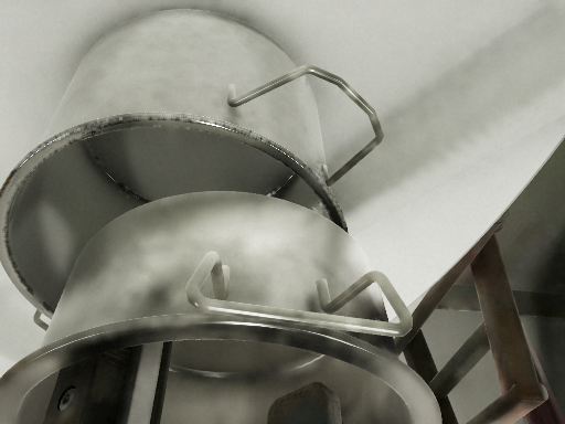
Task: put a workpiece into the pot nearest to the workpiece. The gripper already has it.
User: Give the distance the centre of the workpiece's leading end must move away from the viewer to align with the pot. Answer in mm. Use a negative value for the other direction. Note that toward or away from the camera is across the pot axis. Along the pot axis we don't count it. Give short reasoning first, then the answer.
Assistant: Leading end at (228, 295), pot at (177, 264)
Gap along the axis ≈ 2.8 mm
Pushed straight in, it lands at (228, 288)
Its miss has a component of 19.5 px away from the viewer
Scale that way ≈ 2.31 px/mm
Offset = 19.5 / 2.31 = 8.4 mm
Final answer: -8.4
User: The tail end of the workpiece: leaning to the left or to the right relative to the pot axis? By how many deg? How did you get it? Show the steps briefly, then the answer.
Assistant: Leading end at (228, 295)
30 mm back along its center line: (222, 391)
If it were straight, that would be at (222, 391)
The difference has a component of 0.4 px to the left
At about 4.04 px/mm, that's 0.4 / 4.04 = 0.1 mm
Its tail end leans asin(0.1 / 30) = 0° that way
Final answer: 0 degrees
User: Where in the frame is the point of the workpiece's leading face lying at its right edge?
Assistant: (366, 307)
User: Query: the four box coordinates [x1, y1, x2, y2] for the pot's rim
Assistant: [7, 129, 337, 354]
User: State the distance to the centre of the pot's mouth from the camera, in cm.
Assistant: 15.6 cm
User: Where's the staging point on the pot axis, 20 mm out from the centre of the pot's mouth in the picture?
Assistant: (168, 323)
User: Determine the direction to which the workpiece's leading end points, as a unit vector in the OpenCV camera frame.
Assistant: [-0.03, -0.68, 0.73]
